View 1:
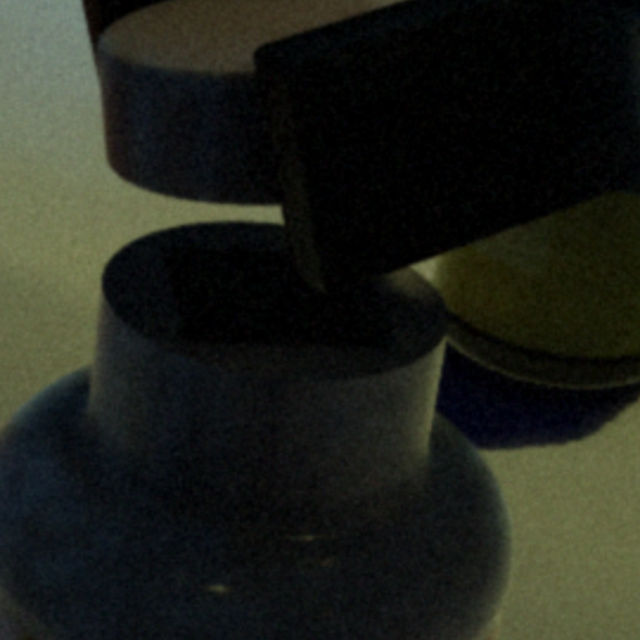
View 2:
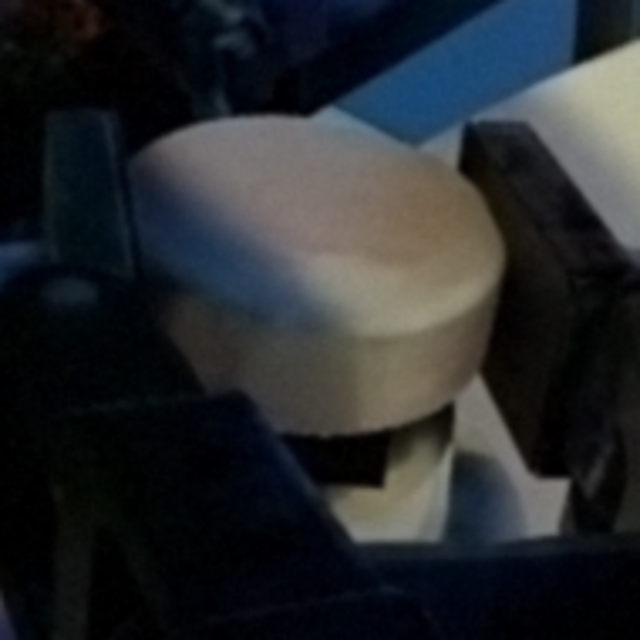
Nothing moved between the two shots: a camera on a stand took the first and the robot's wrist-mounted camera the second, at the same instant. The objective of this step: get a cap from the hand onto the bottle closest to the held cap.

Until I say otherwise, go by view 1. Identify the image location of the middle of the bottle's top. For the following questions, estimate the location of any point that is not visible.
(276, 295)

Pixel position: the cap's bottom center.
(314, 143)

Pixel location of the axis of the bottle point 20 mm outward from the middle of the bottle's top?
(302, 109)

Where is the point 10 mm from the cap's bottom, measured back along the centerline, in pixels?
(306, 42)

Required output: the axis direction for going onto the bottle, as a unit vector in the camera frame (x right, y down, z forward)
[-0.15, 0.91, 0.39]

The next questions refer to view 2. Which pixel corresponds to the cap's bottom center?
(294, 312)

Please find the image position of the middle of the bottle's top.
(297, 408)

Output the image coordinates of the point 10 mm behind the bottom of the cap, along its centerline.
(308, 229)

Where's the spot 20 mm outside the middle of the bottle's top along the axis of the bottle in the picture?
(294, 276)

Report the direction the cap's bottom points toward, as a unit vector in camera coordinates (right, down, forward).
[-0.05, 0.89, 0.45]

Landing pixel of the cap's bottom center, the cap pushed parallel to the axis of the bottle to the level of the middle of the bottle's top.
(296, 419)

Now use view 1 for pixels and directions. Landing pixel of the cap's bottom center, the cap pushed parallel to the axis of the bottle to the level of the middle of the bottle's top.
(292, 295)

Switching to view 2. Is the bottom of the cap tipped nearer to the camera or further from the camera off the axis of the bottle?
nearer

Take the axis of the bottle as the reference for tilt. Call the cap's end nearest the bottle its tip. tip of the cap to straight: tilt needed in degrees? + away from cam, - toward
+9°

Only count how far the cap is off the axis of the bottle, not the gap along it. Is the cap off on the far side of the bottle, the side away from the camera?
No

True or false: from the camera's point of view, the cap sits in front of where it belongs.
True

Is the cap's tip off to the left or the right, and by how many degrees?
The left, 9°

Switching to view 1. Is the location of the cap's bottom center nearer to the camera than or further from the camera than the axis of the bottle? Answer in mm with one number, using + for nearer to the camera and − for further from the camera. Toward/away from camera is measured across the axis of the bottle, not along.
-0.5
